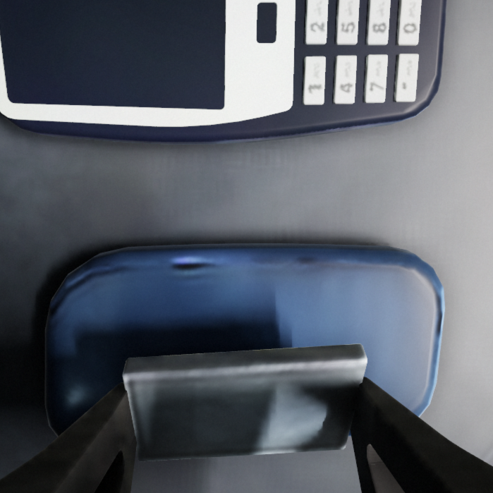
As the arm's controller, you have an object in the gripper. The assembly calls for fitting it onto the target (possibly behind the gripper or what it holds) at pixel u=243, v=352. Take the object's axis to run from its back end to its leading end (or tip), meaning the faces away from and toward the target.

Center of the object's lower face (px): [244, 396]
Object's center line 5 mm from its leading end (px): [245, 413]
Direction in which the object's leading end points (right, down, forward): [-0.03, -0.51, 0.86]
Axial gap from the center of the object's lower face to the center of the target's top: 0.0201 m
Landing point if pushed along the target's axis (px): [244, 362]
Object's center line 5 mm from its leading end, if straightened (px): [245, 406]
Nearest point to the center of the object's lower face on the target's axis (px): [243, 384]
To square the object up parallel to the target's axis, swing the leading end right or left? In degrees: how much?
Right, 1°
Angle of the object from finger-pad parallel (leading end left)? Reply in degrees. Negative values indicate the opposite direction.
0
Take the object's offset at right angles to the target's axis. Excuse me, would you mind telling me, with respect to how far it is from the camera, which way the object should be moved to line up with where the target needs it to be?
Nearer the camera
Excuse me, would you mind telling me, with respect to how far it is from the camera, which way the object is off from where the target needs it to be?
Too far from the camera
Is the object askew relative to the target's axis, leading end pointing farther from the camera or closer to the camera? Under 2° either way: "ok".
Closer
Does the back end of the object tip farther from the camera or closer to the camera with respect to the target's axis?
Farther
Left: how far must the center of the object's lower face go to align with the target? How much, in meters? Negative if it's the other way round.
+0.0002
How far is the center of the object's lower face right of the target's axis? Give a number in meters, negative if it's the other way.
+0.0002
